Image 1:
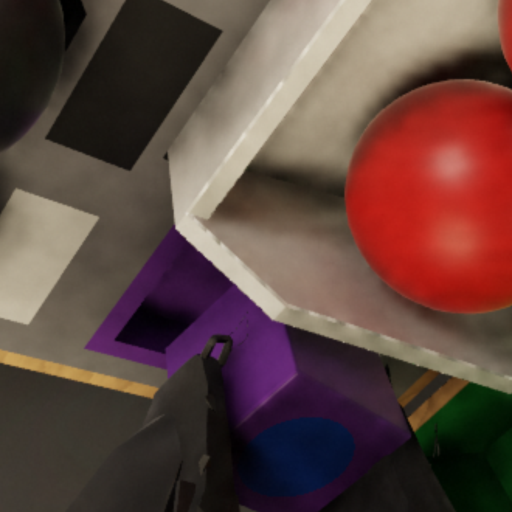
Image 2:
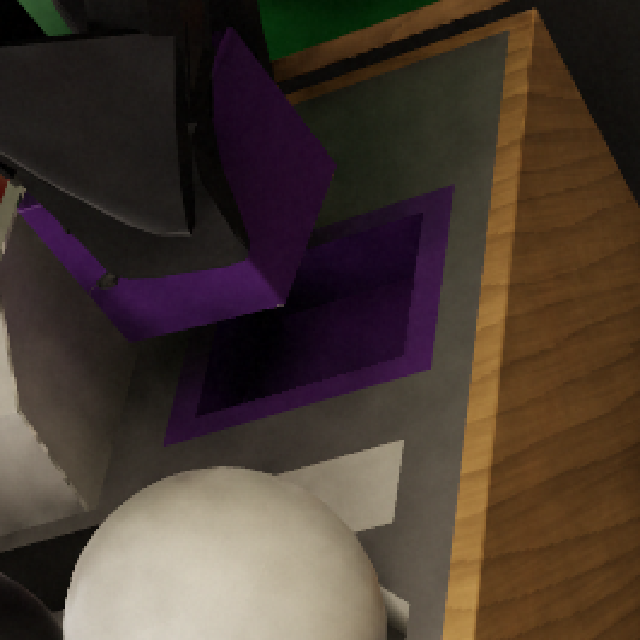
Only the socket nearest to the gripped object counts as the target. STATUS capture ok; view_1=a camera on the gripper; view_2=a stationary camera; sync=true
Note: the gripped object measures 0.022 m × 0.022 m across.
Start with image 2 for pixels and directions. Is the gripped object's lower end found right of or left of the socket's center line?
left

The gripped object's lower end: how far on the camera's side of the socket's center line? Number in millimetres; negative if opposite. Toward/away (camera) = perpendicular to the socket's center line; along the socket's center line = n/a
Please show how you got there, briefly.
Image 2: leading end at [234, 256], socket at [311, 313]
Image 1: leading end at [266, 333], socket at [220, 311]
Let g be the gap along the axis, d the offset away from image 2's camera, and s the offset to the right in image 2
s ≈ -3.9 mm
In image 2 it looks 9.9 mm out along the axis: 0.85 g + 0.53 d = 9.9
In image 1 it looks 6.3 mm across the axis (right is positive): 0.98 d - 0.19 s = 6.3
Solving: g = 8.1 mm, d = 5.7 mm
Answer: -5.7

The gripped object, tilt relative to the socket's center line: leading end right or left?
right

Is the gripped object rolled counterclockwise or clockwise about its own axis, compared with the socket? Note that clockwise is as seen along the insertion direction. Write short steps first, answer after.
Across its leading end, its midline runs from [158, 276] to [314, 234]
Matched to the socket, that would run from [154, 288] to [318, 221]
So it's rolled about 11° clockwise
Answer: clockwise
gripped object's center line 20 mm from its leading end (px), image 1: [293, 445]
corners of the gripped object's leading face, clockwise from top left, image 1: [162, 348], [264, 252], [366, 318], [268, 403]
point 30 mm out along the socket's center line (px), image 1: [247, 489]
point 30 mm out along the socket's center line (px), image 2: [184, 106]
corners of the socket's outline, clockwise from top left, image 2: [231, 271], [425, 211], [401, 359], [194, 418]
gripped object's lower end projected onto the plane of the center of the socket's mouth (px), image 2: [267, 309]
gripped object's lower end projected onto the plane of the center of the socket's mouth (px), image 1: [258, 293]

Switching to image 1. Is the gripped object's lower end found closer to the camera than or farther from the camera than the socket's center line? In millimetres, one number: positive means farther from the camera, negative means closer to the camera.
-2.5

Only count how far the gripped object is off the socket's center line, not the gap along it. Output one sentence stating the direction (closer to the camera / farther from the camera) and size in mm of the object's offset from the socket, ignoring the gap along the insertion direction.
The object is 2.5 mm closer to the camera.
